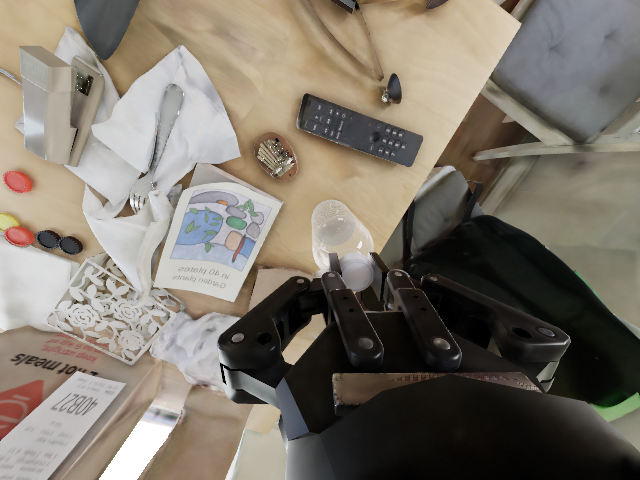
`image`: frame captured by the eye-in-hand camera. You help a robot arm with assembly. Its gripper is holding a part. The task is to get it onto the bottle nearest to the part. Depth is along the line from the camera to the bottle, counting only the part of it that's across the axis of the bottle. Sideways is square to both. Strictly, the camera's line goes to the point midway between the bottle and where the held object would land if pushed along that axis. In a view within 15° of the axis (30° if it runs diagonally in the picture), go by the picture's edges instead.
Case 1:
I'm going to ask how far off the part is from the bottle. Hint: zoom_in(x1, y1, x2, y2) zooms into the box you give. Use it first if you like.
zoom_in(290, 220, 390, 320)
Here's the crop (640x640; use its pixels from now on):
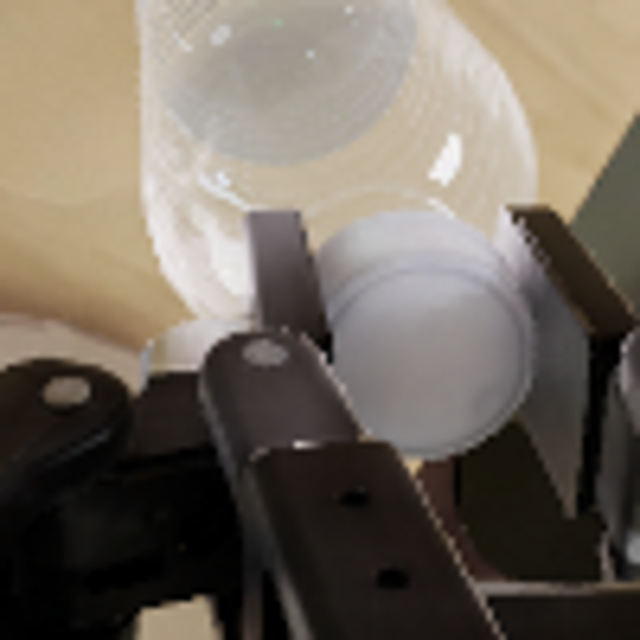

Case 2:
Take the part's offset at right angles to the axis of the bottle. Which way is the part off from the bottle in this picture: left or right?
right

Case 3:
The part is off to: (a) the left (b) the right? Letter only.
b

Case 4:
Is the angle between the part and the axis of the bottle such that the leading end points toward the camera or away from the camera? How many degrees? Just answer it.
Away, 1 deg

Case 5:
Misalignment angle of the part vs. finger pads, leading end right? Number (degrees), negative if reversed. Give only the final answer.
0

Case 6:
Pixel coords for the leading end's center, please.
[403, 316]

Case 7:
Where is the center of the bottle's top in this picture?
[375, 282]

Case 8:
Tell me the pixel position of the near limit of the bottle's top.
[339, 193]

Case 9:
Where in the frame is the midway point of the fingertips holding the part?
[393, 274]

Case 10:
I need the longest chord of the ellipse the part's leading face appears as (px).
232 px

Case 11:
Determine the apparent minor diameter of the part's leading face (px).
207 px

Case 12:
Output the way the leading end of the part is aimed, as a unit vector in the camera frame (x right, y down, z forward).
[-0.02, -0.31, 0.95]

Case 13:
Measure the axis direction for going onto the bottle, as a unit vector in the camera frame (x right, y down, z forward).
[-0.04, -0.31, 0.95]

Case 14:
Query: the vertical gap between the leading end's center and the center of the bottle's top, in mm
14.2 mm

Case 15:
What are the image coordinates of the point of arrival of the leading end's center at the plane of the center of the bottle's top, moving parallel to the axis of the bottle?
[383, 268]

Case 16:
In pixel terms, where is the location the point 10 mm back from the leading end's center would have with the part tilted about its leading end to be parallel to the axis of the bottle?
[419, 354]
